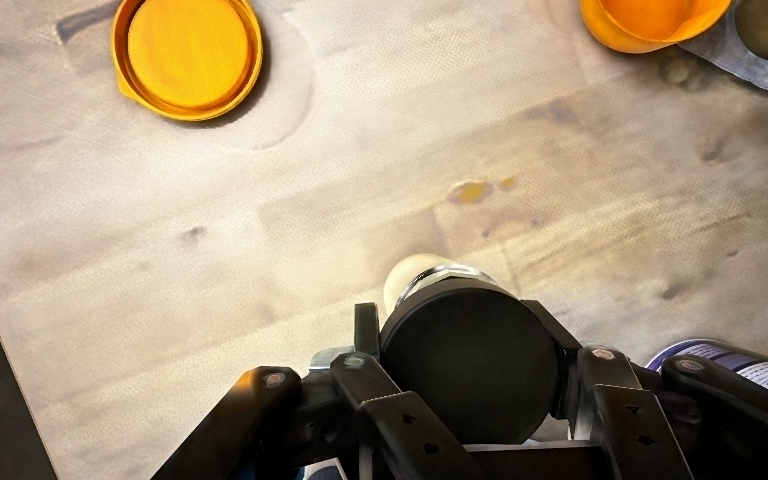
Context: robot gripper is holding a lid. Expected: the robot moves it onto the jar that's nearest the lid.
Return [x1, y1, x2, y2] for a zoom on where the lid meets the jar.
[370, 220, 630, 480]
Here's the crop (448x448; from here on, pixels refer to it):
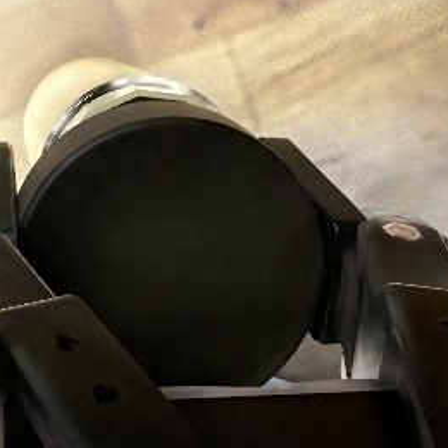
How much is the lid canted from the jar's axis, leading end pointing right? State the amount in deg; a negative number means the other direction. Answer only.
-1
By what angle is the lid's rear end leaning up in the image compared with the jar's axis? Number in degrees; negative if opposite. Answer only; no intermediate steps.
-5
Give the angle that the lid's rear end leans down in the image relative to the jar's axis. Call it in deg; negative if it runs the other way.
5
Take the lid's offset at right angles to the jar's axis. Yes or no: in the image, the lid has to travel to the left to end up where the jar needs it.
No
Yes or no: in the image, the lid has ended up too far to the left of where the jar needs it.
Yes
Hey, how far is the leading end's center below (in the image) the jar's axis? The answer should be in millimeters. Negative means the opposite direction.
0.5
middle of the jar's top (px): [151, 190]
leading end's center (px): [153, 243]
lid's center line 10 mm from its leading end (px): [166, 267]
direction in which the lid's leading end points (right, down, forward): [-0.05, -0.13, 0.99]
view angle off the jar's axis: 17°
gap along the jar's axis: 37.5 mm
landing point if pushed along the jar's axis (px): [120, 193]
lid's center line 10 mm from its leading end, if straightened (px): [165, 262]
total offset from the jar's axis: 6.7 mm
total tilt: 5°
